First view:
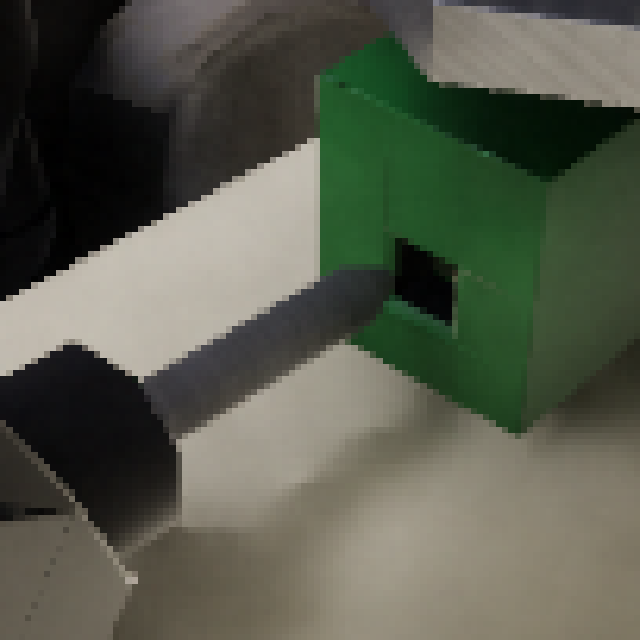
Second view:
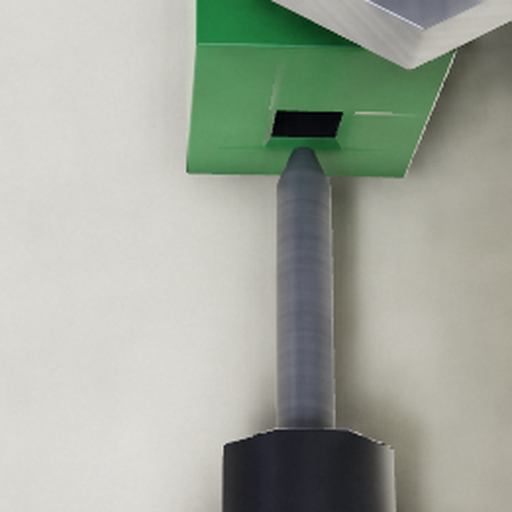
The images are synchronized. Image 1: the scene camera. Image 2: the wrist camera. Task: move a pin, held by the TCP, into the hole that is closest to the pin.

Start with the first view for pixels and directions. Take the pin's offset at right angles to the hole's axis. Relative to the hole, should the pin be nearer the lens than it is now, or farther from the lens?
Farther
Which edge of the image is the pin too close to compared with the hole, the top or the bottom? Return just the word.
top
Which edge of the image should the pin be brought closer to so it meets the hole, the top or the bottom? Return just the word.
bottom
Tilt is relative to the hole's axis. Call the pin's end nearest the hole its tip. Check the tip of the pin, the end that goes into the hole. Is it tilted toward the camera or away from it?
Away from it
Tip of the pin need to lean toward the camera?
Yes
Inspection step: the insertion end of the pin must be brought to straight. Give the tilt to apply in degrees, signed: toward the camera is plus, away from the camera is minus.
3°
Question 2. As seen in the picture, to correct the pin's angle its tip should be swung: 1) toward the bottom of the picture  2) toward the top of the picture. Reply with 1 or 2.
2
